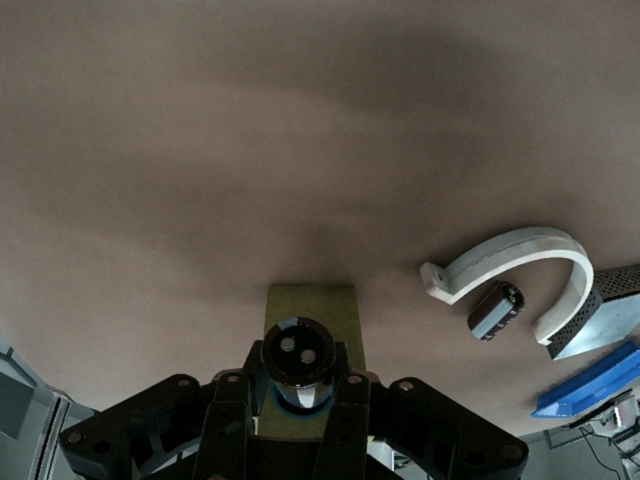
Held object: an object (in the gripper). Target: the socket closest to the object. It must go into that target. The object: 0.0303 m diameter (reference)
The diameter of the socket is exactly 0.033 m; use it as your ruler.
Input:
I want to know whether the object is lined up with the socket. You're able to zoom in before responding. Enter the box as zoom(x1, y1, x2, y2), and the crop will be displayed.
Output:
zoom(190, 270, 400, 480)
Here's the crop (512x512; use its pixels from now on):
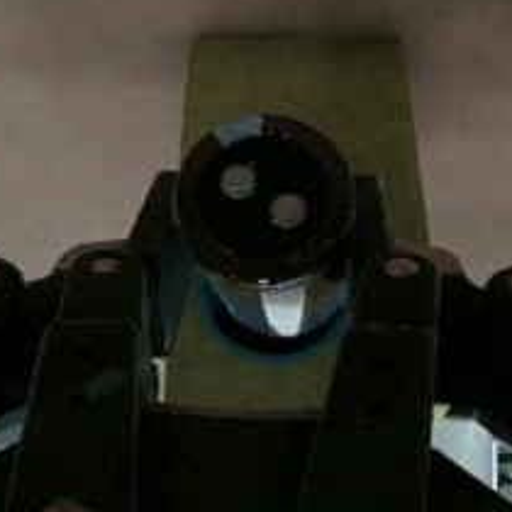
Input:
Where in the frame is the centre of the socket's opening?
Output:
[274, 290]
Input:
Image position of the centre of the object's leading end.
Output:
[282, 274]
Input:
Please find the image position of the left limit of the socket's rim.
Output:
[204, 295]
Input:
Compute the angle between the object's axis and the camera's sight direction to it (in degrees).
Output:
13
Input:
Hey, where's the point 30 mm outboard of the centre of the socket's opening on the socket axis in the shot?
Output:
[268, 236]
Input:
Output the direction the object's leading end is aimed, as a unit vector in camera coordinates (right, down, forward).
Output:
[0.01, 0.62, 0.79]
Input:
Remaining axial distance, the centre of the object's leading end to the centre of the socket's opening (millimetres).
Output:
3.1 mm
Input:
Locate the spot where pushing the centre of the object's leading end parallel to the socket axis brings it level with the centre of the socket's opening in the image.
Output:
[282, 279]
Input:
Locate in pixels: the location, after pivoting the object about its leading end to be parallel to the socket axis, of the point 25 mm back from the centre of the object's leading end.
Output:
[278, 228]
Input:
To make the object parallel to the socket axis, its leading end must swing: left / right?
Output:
left
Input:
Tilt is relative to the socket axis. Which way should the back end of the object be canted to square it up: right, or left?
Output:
It should be canted right.
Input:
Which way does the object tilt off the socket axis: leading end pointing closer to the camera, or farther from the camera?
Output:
farther
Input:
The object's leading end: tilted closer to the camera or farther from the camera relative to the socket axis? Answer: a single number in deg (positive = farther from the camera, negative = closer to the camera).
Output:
10
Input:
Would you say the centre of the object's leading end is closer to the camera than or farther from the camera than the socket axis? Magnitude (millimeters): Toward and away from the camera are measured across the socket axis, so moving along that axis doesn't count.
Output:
2.6 mm farther
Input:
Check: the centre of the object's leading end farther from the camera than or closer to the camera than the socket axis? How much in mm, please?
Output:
2.6 mm farther
